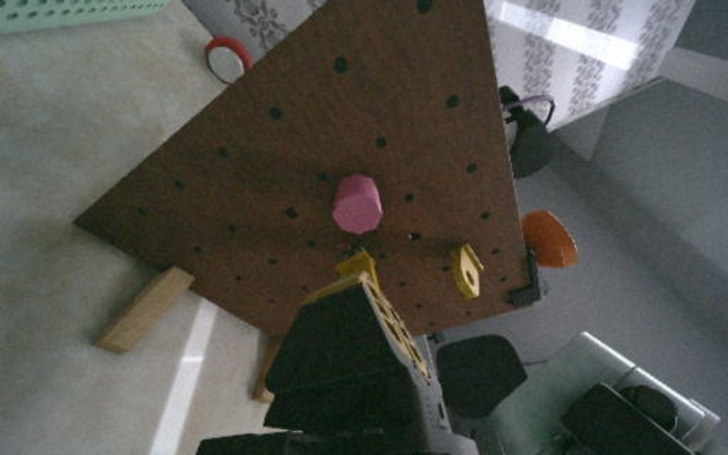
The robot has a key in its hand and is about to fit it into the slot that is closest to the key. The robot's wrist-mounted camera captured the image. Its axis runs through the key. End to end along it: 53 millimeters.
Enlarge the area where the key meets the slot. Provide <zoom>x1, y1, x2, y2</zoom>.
<zoom>270, 180, 420, 330</zoom>
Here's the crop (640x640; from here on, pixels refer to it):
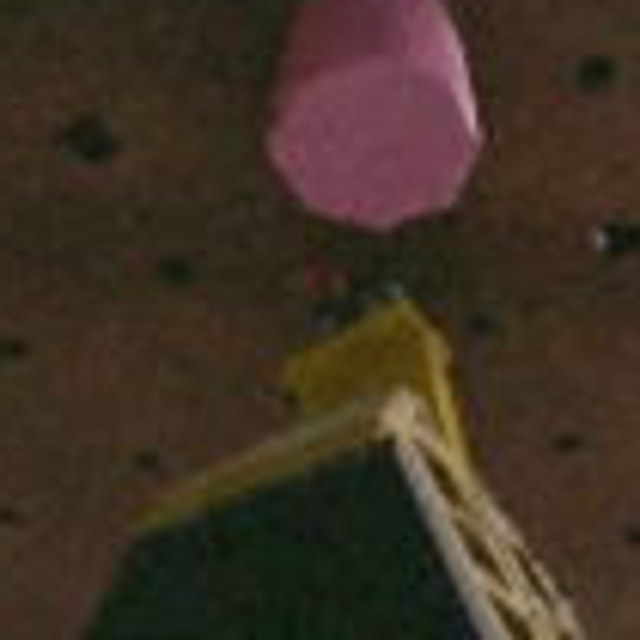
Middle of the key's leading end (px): (356, 296)
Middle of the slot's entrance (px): (333, 299)
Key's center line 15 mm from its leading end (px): (364, 356)
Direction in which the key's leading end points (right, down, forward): [-0.14, -0.58, 0.80]
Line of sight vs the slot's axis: 44.0°
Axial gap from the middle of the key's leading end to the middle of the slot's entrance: 0.0022 m
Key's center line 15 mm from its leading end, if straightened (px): (353, 359)
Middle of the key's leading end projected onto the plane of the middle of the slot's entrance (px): (356, 288)

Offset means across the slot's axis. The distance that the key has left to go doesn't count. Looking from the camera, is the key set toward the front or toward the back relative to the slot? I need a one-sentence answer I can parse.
It is set toward the front.

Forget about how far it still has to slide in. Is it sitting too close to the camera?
Yes
